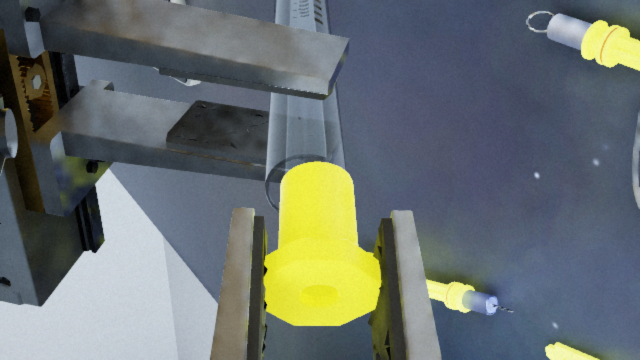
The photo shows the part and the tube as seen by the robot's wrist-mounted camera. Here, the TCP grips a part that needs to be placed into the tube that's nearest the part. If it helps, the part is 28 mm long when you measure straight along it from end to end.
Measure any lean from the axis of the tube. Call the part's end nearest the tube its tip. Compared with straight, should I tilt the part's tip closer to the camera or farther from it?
Farther from the camera.
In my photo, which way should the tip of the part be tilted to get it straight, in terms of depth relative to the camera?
Away from the camera
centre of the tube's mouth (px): (306, 189)
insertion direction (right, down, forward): [-0.03, -0.59, 0.81]
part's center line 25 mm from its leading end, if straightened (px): (320, 263)
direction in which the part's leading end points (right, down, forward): [-0.02, -0.75, 0.66]
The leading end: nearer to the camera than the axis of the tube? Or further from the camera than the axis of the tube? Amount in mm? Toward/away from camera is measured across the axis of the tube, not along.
nearer, 3.1 mm
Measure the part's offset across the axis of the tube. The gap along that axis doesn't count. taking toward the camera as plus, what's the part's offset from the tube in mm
+3.1 mm
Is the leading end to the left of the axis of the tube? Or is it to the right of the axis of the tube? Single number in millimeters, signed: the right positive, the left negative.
2.3
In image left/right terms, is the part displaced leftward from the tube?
No
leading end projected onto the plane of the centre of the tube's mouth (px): (316, 178)
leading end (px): (316, 185)
